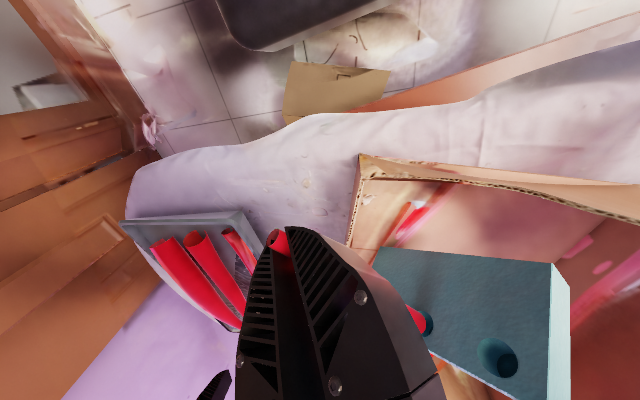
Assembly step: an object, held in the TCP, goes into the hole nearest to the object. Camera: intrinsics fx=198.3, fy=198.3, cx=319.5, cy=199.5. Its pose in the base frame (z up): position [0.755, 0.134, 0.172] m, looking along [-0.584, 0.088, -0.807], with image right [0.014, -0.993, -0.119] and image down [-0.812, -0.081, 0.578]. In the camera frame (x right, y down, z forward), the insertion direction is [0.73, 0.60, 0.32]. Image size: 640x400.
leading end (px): [414, 322]
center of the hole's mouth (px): [421, 323]
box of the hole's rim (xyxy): [410, 310, 433, 337]
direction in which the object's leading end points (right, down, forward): [0.69, 0.57, 0.45]
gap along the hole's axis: 0.004 m
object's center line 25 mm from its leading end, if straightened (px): [394, 308]
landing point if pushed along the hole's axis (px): [417, 324]
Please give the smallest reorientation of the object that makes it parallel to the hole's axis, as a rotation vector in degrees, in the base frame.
[-5, 4, 4]
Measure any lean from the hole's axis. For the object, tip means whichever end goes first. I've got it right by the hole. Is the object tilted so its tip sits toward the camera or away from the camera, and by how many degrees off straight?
Tip away from the camera, 8°
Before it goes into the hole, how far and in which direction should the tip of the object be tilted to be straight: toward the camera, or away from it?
8° toward the camera
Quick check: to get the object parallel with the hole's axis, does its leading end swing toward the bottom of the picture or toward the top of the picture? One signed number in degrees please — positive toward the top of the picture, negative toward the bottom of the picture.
-2
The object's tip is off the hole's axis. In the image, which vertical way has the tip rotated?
Up
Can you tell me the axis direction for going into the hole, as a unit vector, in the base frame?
[-0.67, -0.75, 0.00]
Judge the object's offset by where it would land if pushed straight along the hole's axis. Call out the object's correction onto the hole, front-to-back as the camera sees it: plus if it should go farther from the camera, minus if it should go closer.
-2 mm
